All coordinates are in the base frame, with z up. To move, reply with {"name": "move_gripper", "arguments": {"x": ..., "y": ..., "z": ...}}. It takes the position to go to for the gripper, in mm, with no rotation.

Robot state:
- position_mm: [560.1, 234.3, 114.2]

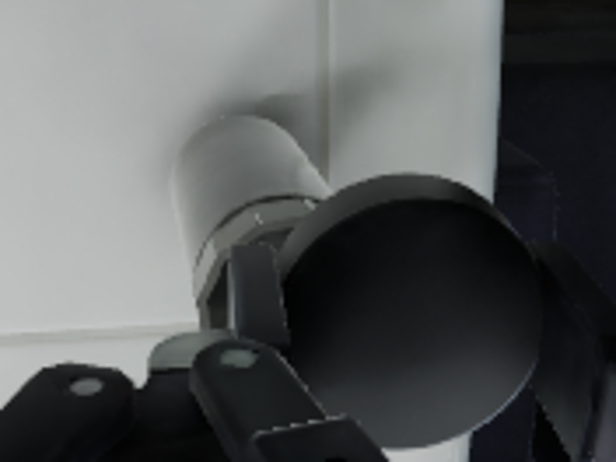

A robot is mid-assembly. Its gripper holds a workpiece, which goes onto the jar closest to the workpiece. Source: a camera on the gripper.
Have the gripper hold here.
{"name": "move_gripper", "arguments": {"x": 560.1, "y": 234.3, "z": 114.2}}
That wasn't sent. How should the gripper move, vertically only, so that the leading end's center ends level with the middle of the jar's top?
{"name": "move_gripper", "arguments": {"x": 560.1, "y": 234.3, "z": 85.7}}
